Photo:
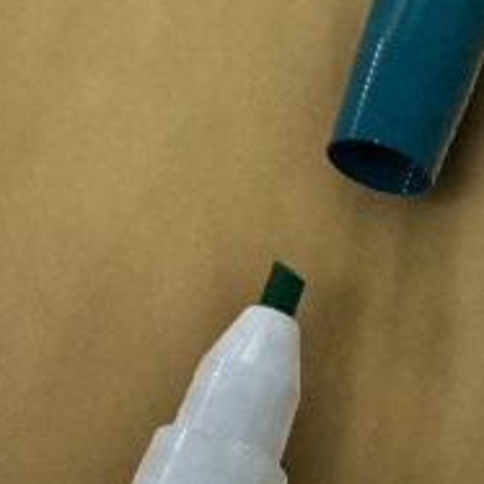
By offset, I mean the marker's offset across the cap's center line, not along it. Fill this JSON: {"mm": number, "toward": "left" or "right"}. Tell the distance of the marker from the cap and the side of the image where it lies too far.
{"mm": 6.1, "toward": "left"}

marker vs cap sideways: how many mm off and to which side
6.1 mm, left
